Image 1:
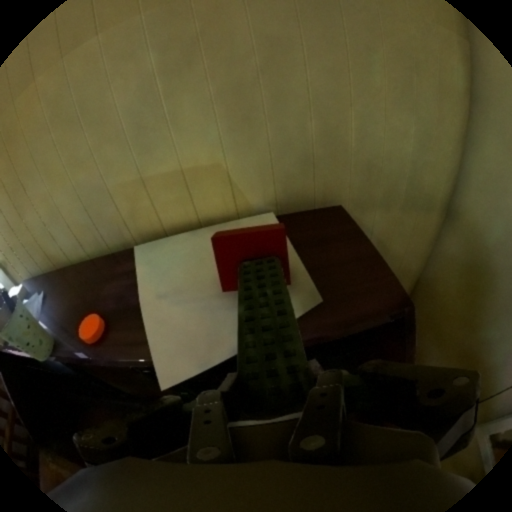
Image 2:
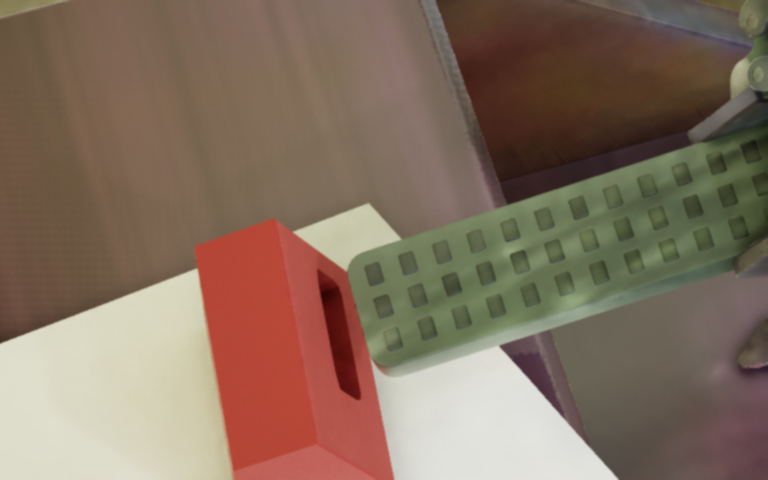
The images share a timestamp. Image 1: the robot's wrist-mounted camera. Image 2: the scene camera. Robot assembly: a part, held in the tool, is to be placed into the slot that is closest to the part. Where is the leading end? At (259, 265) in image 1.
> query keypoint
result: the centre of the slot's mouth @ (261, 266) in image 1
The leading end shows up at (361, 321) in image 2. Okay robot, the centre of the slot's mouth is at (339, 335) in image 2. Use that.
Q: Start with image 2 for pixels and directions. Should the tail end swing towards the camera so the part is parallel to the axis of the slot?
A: Yes

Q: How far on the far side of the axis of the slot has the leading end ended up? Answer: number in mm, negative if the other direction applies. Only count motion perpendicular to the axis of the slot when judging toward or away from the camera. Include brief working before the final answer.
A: Image 2: leading end at (361, 321), slot at (339, 335)
Image 1: leading end at (259, 265), slot at (261, 266)
Let g be the gap along the axis, d the offset away from image 2's camera, and s the offset downward in image 2
s ≈ -2.1 mm
In image 2 it looks 9.5 mm out along the axis: 0.95 g + 0.32 d = 9.5
In image 1 it looks -1.3 mm out along the axis: 0.38 g + 0.77 d + 0.51 s = -1.3
Solving: g = 12.1 mm, d = -6.3 mm
Answer: -6.3

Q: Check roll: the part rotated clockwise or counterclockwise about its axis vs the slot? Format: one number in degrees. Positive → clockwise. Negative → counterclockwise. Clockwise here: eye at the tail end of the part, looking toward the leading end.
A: -3

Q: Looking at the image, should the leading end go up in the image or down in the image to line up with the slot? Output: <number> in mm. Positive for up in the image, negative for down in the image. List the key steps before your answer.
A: Leading end at (361, 321), slot at (339, 335)
Gap along the axis ≈ 12.0 mm
Pushed straight in, it lands at (332, 331)
Its miss has a component of 5.8 px up in the image
Scale that way ≈ 2.72 px/mm
Offset = 5.8 / 2.72 = 2.1 mm
Answer: -2.1
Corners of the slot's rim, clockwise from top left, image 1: (239, 259), (280, 254), (282, 272), (242, 277)
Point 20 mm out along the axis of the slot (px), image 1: (260, 273)
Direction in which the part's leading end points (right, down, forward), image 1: [-0.05, -0.50, 0.86]
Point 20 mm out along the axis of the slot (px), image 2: (388, 318)
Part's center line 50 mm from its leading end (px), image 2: (492, 279)
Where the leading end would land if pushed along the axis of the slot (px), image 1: (260, 261)

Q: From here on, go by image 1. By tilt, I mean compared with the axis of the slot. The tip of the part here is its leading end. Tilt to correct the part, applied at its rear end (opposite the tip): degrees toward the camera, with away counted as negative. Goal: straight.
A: 11°

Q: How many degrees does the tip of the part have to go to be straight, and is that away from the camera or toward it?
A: 11°, away from the camera
